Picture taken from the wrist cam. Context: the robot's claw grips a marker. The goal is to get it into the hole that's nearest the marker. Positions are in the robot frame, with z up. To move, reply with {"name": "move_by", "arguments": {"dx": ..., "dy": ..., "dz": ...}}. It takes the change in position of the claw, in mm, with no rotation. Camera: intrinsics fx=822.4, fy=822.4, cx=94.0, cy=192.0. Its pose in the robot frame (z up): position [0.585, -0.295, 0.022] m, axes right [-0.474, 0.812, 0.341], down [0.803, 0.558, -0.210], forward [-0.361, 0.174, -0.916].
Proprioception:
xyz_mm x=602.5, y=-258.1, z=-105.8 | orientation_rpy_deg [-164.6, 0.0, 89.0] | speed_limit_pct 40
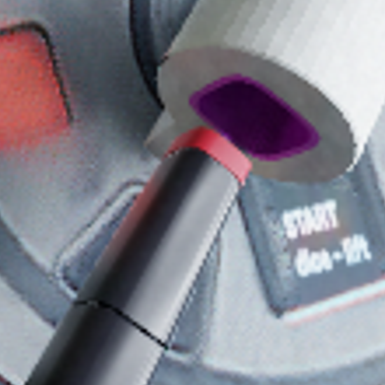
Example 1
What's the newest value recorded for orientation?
[-164.6, 0.0, 89.0]
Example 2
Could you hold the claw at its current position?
{"name": "move_by", "arguments": {"dx": 0.0, "dy": 0.0, "dz": 0.0}}
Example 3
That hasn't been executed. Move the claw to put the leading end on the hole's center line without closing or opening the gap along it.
{"name": "move_by", "arguments": {"dx": 0.0, "dy": 3.9, "dz": -0.5}}
